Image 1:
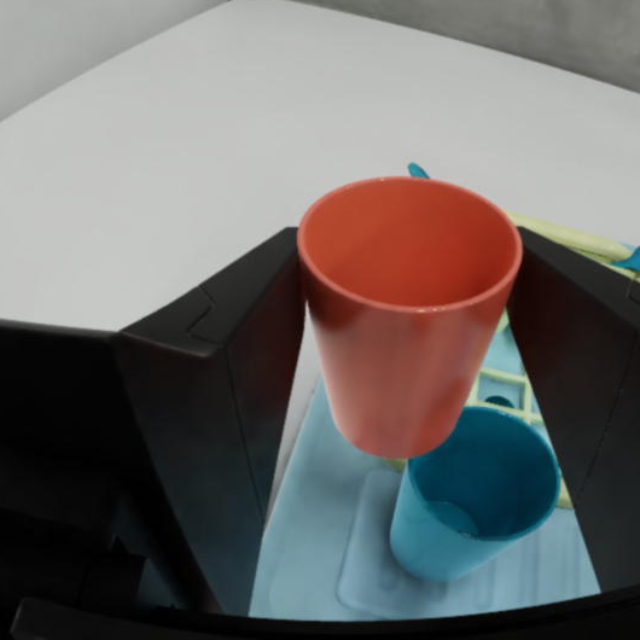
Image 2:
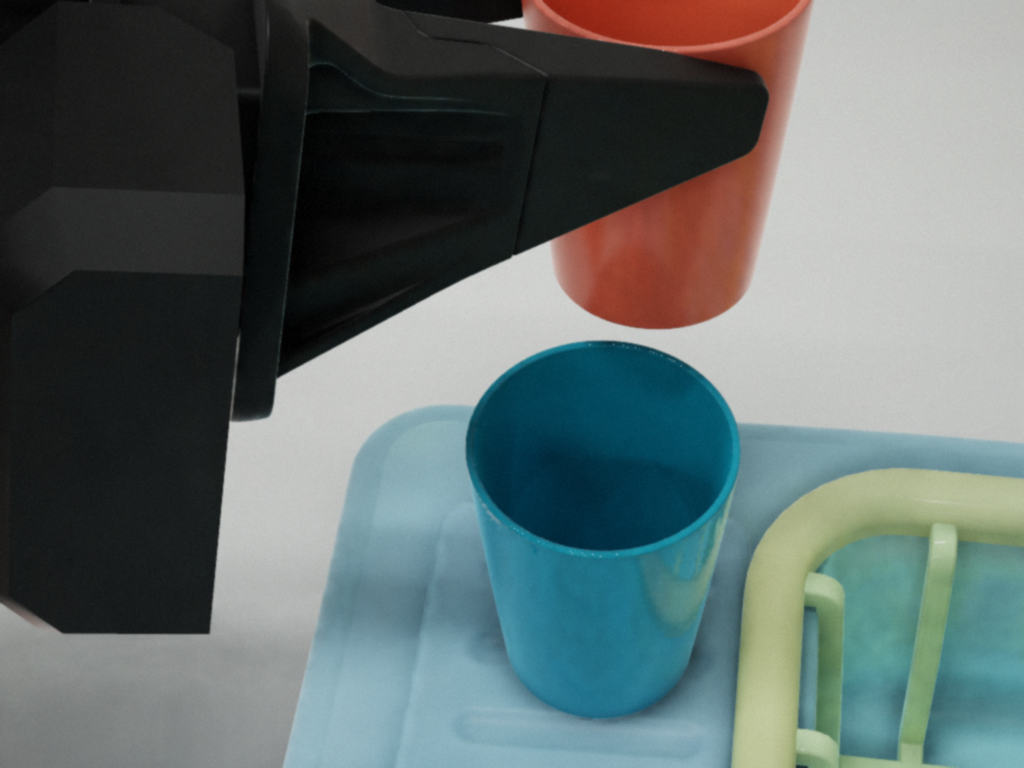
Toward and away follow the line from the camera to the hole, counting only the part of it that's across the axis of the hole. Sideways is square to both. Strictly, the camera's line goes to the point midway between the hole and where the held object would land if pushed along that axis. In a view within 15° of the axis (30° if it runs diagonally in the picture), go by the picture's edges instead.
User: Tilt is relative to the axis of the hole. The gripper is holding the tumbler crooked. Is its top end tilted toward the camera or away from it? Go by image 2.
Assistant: away
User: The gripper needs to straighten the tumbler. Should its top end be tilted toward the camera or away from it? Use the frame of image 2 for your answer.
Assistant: toward
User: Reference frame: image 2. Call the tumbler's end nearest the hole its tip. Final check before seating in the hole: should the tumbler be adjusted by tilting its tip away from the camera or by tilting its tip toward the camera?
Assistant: It should be adjusted by tilting its tip 8° away from the camera.
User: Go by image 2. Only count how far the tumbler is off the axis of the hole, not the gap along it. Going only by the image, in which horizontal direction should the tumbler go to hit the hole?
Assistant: Leftward
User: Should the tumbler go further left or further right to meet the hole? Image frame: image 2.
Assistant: left
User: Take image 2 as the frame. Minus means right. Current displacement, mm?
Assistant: -6.8 mm
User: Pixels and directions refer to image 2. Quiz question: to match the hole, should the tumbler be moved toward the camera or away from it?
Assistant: Toward it
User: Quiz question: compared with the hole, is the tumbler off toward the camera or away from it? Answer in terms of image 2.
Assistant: Away from it
